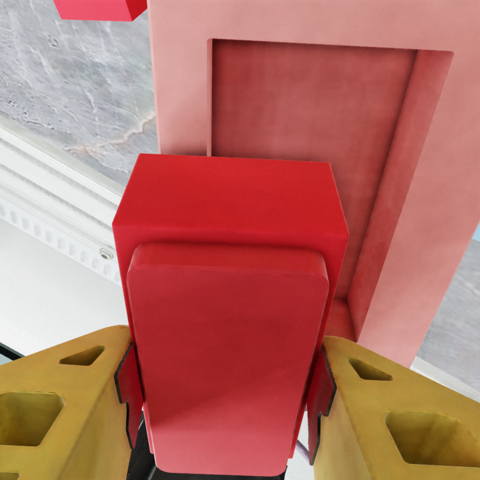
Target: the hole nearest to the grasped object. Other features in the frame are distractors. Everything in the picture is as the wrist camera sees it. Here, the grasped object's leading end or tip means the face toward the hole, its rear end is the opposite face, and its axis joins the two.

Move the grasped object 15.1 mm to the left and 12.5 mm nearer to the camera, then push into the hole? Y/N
No. That move goes the wrong way. Shift the grasped object 15.1 mm to the right and 12.5 mm nearer to the camera. Then push it straight in.
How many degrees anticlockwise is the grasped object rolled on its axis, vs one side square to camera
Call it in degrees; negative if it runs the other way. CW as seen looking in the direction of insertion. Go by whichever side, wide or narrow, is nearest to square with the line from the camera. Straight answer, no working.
0
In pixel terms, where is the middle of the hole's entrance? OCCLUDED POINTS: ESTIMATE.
(300, 228)
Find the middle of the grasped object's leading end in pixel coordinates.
(229, 293)
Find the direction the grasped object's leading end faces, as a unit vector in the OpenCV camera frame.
[0.02, -0.63, 0.77]
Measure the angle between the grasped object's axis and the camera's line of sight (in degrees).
46
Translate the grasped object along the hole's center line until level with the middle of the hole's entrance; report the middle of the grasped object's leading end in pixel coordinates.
(229, 277)
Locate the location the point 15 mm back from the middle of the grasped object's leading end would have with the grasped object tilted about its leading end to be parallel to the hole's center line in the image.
(226, 352)
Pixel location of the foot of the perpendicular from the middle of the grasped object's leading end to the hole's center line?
(303, 243)
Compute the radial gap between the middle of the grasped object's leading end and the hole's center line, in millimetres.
19.6
